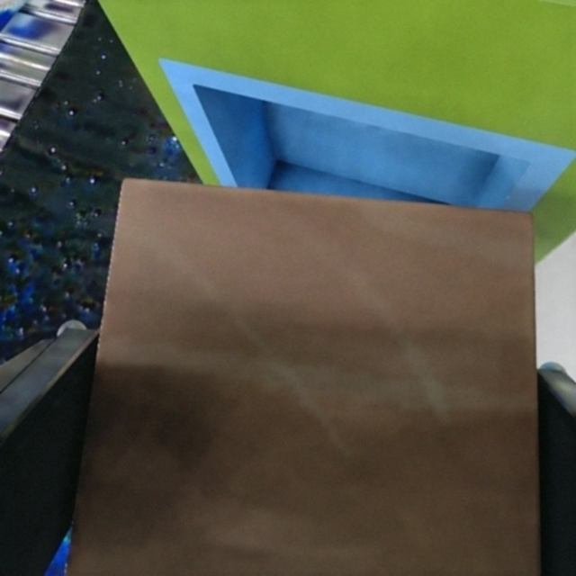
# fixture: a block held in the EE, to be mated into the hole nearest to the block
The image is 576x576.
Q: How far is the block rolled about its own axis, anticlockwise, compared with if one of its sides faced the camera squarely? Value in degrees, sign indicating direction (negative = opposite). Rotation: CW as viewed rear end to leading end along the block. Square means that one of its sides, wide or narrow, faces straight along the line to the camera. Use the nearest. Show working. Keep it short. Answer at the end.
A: Across its leading end, its midline runs from (166, 238) to (456, 262)
Square to the camera, that would run from (169, 241) to (459, 260)
So it's rolled about 4° clockwise
Answer: -4
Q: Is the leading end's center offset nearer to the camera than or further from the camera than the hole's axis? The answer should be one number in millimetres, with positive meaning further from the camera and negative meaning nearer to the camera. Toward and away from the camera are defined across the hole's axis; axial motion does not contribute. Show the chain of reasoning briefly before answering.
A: Leading end at (312, 250), hole at (349, 201)
Gap along the axis ≈ 17.7 mm
Pushed straight in, it lands at (339, 171)
Its miss has a component of 25.2 px nearer to the camera
Scale that way ≈ 2.09 px/mm
Offset = 25.2 / 2.09 = 12.1 mm
Answer: -12.1
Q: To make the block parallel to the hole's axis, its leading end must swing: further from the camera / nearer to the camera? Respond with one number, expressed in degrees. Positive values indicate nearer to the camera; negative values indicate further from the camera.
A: -2
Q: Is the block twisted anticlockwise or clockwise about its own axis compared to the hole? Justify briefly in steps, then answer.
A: Across its leading end, its midline runs from (166, 238) to (456, 262)
Matched to the hole, that would run from (173, 245) to (463, 256)
So it's rolled about 9° clockwise
Answer: Clockwise
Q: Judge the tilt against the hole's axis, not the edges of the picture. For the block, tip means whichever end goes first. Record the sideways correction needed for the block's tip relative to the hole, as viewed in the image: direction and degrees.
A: Right, 15°
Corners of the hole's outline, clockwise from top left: (191, 83), (532, 162), (451, 277), (252, 221)
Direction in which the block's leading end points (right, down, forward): [0.07, -0.98, 0.19]
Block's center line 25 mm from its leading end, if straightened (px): (269, 374)
